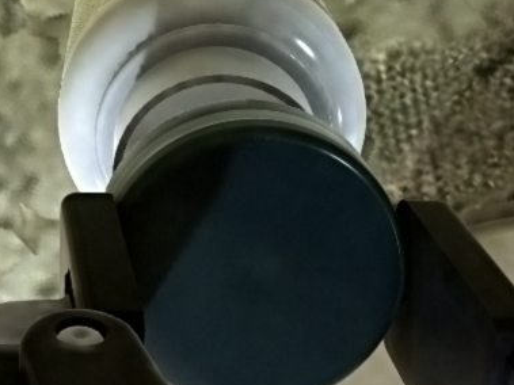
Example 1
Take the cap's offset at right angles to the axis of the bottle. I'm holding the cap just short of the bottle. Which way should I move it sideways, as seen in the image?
Left.
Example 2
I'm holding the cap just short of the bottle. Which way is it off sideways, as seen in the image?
Right.
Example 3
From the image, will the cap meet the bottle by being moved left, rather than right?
Yes
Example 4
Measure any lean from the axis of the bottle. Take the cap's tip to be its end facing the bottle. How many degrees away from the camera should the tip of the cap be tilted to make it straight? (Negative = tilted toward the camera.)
-2°
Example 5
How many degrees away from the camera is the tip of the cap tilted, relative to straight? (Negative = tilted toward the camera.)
2°
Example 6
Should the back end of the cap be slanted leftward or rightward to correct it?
It should be slanted leftward.
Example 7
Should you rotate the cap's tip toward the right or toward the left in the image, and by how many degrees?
Toward the right, 4°
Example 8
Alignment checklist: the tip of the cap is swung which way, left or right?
left
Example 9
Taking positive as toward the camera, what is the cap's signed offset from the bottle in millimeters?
-5 mm
